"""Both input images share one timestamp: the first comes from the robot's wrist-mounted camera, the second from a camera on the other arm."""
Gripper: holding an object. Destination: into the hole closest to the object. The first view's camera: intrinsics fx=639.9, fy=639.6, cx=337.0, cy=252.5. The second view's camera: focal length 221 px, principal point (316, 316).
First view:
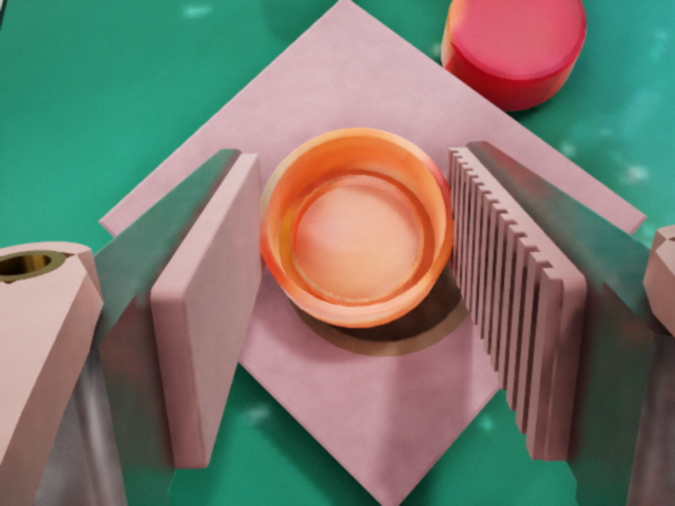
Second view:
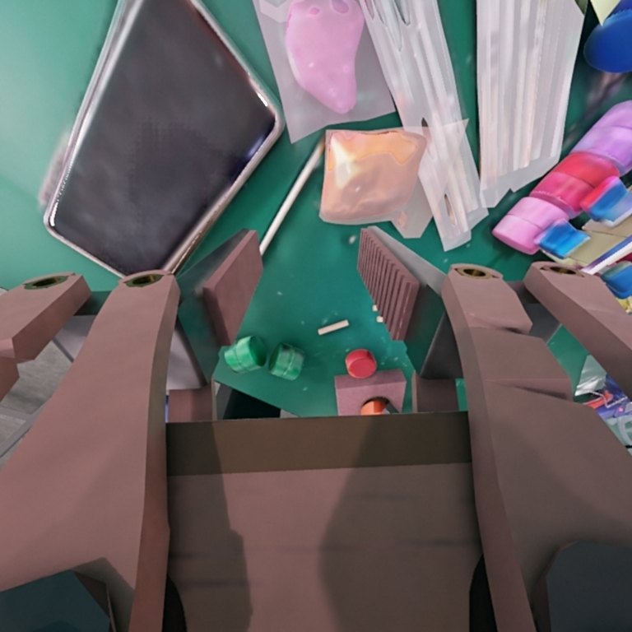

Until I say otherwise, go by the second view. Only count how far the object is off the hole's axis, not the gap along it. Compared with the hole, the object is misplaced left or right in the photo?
Left

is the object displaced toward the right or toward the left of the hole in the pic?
toward the left

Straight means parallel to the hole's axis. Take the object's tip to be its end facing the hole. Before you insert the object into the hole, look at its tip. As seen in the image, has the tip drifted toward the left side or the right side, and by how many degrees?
The left side, 4 degrees

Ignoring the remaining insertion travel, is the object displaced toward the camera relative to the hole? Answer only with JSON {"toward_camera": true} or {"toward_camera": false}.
{"toward_camera": false}

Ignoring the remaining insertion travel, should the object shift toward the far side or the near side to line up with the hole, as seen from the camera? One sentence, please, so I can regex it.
It should shift toward the near side.

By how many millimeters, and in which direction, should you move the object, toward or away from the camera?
2 mm toward the camera
